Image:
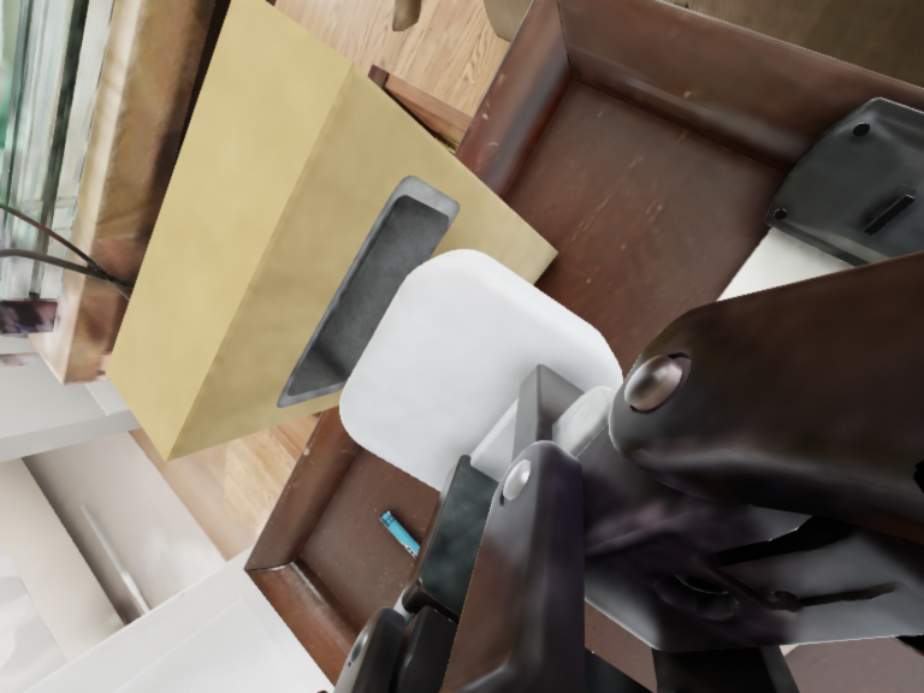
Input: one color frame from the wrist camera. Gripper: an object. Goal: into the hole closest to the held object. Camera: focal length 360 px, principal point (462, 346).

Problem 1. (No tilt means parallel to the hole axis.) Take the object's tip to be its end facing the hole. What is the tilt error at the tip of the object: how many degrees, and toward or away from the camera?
16.5° toward the camera

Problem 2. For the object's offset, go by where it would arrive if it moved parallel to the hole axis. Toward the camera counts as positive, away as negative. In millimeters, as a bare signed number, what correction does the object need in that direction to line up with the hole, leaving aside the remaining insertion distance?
-3.7

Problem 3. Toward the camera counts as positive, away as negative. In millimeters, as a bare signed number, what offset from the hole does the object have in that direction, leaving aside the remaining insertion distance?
3.7

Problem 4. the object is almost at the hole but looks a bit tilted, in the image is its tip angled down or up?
its tip is angled down.
